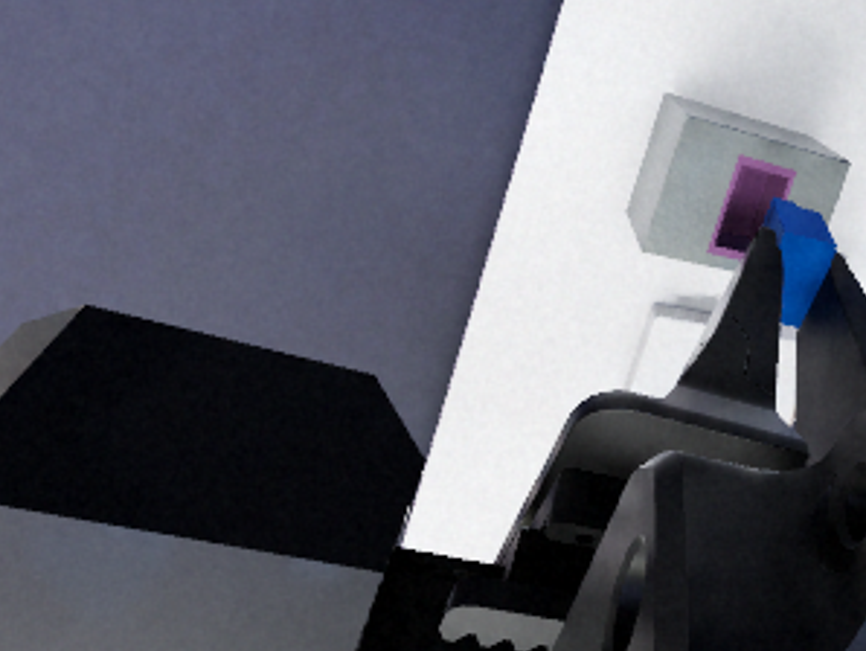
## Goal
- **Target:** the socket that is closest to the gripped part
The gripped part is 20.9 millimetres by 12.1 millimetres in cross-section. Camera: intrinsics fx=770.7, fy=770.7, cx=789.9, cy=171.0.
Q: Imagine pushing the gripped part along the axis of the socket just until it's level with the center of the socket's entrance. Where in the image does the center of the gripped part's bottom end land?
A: (753, 204)

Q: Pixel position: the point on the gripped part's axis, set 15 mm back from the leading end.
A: (786, 259)

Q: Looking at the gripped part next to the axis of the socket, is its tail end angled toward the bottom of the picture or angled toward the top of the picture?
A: down

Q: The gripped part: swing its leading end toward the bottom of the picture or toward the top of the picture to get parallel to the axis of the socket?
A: down

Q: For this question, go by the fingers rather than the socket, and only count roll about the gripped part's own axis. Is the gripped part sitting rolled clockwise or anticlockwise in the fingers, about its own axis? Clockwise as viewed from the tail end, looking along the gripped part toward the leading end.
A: anticlockwise

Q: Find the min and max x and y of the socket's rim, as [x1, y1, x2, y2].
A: [713, 164, 790, 256]

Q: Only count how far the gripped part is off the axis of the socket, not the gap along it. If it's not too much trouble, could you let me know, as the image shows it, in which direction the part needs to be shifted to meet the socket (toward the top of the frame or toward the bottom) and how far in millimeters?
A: Toward the bottom of the frame, 1.9 mm

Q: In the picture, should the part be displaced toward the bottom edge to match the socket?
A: Yes

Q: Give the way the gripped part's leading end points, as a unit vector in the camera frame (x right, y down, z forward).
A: [-0.16, -0.35, 0.92]

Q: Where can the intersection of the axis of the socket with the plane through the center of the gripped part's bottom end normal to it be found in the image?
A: (775, 238)

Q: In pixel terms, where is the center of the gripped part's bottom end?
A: (776, 231)

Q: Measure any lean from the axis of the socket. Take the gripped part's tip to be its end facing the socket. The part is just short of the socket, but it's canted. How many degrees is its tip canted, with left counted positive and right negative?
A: -9.1°

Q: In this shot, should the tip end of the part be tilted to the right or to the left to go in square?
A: It should be tilted to the left.

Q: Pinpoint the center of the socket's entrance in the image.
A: (752, 211)

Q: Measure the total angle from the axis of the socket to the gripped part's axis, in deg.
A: 10.1
